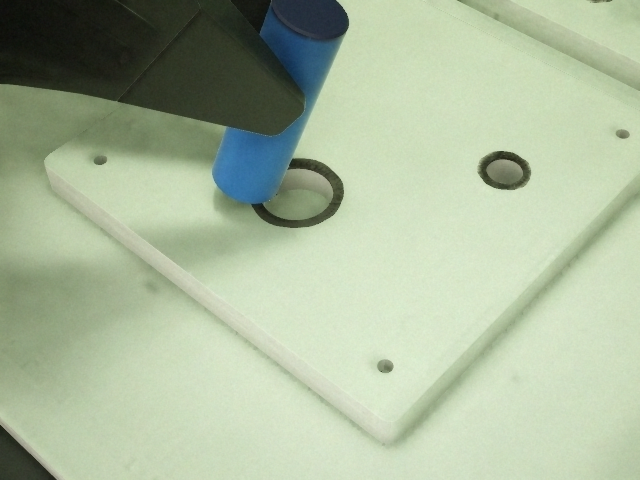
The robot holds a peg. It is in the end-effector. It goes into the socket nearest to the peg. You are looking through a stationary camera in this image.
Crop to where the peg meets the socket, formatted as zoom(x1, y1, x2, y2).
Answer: zoom(60, 0, 440, 380)
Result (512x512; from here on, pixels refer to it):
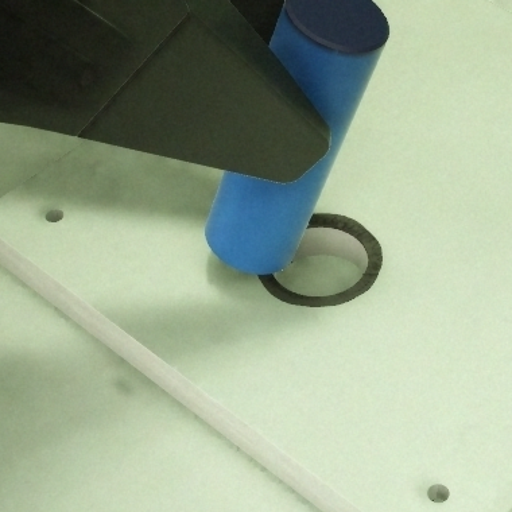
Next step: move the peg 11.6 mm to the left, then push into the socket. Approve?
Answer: No. That move goes the wrong way. Swing the peg's tail end 20° to the left, pivoting on its leading end. Move the peg 11.6 mm to the right. Then guide it straight in.
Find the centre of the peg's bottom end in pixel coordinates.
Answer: [249, 240]
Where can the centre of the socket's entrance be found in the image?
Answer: [318, 259]
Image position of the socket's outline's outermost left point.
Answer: [269, 263]
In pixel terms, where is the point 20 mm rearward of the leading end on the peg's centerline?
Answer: [282, 157]
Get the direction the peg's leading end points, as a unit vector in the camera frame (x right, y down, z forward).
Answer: [-0.31, 0.63, 0.71]
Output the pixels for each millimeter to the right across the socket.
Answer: 5.8
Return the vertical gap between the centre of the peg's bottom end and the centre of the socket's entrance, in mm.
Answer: 5.8 mm
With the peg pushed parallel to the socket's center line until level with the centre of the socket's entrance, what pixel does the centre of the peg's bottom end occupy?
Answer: [252, 264]
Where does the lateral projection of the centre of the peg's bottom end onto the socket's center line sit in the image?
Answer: [317, 236]
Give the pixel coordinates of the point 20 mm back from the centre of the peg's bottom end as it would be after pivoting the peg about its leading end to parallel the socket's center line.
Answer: [239, 153]
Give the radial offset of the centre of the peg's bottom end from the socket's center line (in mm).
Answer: 11.6 mm
